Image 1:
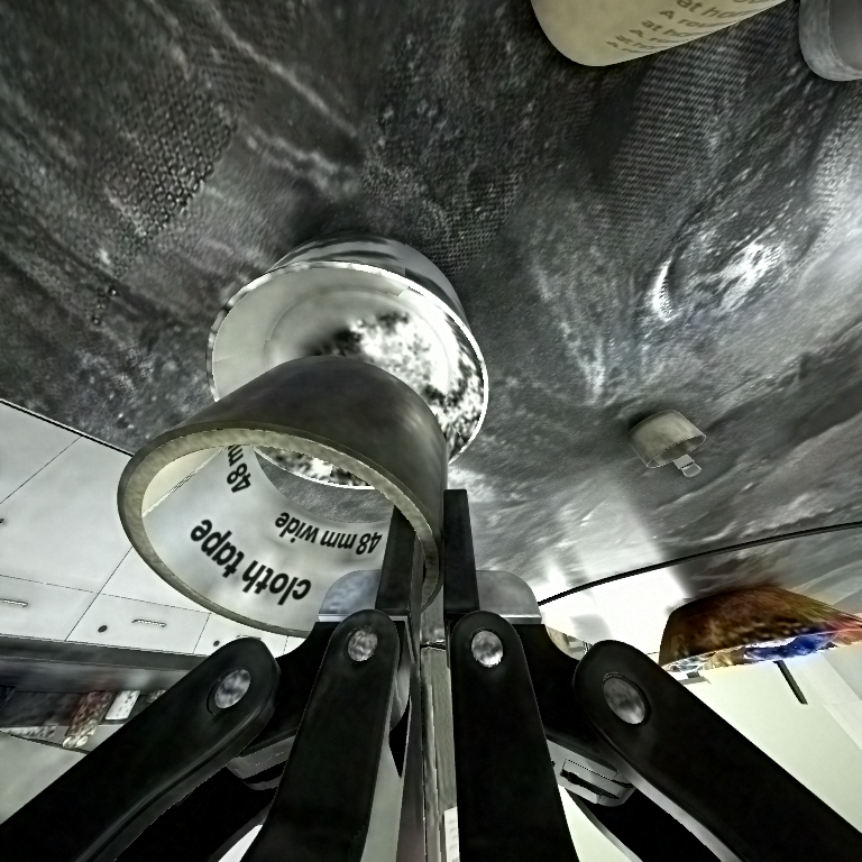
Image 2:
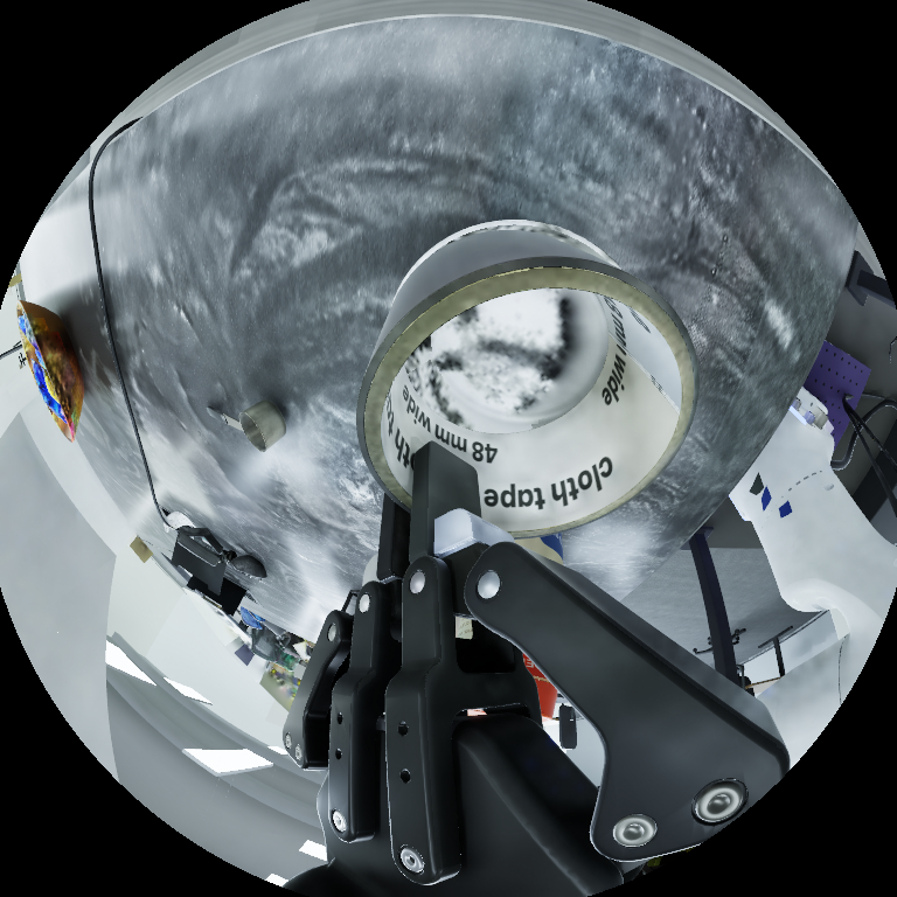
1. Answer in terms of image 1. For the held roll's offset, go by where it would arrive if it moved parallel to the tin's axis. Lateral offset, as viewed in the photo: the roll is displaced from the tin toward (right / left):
Left

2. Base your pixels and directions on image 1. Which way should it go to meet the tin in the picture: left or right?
Right

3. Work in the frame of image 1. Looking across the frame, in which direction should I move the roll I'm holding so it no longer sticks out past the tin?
To the right.

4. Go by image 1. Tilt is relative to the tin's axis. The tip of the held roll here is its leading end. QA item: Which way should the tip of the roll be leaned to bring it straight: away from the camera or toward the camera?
The tip should be leaned 10° toward the camera.

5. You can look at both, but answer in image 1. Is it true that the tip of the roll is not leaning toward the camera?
Yes

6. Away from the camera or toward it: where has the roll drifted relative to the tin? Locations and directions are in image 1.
Away from it

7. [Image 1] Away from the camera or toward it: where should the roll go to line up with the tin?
Toward it

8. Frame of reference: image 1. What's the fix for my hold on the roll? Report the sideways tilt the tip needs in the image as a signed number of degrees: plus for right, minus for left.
-10°

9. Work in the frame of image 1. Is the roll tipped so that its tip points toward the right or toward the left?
Its tip points toward the right.

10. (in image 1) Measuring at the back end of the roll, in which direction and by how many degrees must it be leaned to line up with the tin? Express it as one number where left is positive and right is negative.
-10°
